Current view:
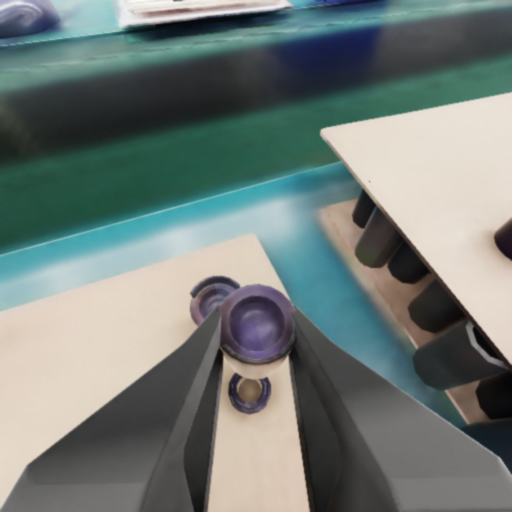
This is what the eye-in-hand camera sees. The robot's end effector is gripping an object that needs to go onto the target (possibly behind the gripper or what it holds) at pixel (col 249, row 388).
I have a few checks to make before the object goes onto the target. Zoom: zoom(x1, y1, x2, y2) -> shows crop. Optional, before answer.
zoom(170, 310, 340, 480)
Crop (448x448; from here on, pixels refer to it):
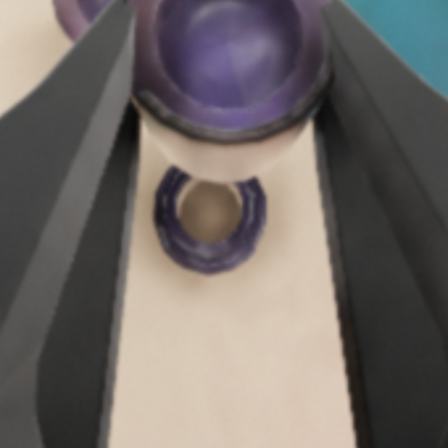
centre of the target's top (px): (209, 206)
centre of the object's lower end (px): (224, 95)
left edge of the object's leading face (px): (142, 94)
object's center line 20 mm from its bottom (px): (226, 71)
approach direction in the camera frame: [-0.01, 0.57, 0.82]
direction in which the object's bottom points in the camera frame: [-0.01, 0.48, 0.88]
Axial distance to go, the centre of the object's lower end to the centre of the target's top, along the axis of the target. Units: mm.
Can't tell exactly when looking along the axis: roughly 29 to 48 mm. A look from the side would help.
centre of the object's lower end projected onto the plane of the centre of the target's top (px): (223, 141)
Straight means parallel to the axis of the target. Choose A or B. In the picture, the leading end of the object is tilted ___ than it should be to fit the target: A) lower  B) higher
B
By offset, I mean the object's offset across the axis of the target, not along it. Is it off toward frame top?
Yes
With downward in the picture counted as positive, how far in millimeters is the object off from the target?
-13.4 mm
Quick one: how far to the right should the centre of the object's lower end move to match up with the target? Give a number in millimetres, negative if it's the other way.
-3.0
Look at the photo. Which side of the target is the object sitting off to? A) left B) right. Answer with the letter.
B
